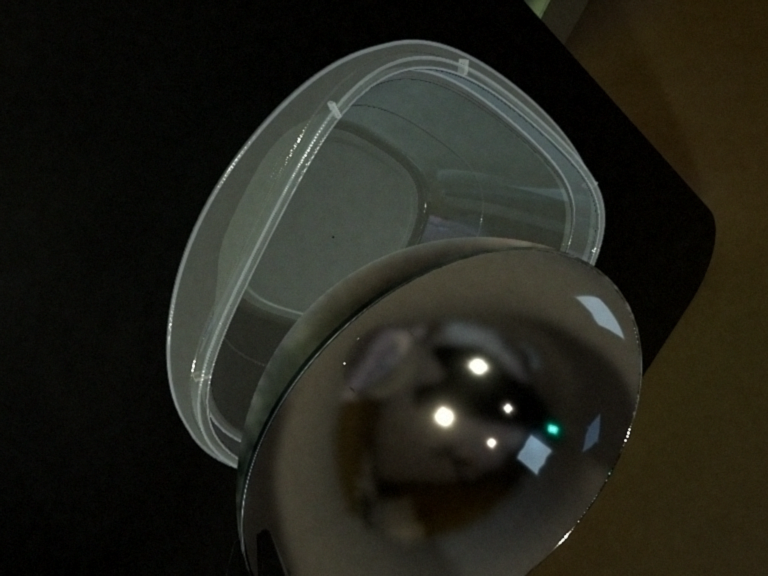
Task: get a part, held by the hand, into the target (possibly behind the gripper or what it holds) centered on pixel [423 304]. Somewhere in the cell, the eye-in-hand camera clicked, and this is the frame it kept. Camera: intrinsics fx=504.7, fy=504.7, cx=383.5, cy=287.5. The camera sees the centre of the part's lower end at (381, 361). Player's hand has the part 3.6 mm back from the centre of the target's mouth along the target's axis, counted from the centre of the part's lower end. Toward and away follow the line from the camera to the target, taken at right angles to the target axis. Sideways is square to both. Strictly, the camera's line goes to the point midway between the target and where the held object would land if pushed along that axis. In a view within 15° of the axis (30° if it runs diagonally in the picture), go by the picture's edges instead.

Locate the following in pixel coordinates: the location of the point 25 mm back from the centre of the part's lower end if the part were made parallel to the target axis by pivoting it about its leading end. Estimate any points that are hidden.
(420, 400)
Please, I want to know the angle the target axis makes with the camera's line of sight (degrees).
47
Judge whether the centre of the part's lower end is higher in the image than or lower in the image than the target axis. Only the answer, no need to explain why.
lower
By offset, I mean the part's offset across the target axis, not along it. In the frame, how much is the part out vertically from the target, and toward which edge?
26 mm, toward the bottom edge
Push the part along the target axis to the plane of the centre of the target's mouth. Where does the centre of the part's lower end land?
(376, 355)
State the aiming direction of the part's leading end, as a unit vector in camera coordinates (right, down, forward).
[-0.42, -0.35, 0.84]
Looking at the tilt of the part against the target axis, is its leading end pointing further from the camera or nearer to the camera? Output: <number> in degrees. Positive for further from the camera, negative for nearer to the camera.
+9
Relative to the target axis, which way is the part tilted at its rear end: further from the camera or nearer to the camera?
nearer
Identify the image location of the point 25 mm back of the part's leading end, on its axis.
(413, 397)
